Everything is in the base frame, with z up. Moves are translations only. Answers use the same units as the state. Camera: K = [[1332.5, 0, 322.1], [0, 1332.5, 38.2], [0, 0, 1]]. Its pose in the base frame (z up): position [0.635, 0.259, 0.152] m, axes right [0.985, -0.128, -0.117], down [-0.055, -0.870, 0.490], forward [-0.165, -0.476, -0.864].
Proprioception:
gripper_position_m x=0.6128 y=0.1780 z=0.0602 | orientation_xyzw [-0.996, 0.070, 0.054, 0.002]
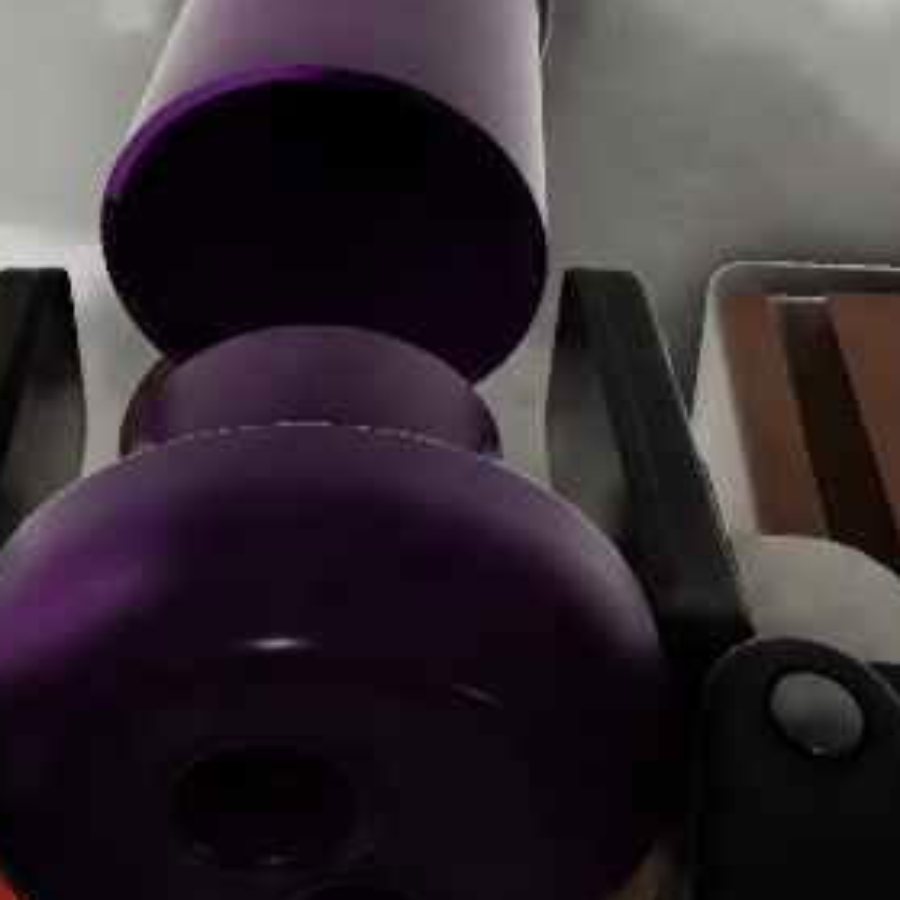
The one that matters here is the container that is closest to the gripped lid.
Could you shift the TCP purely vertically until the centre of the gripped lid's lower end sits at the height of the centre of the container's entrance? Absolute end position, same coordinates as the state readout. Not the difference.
x=0.6128 y=0.1780 z=0.0352
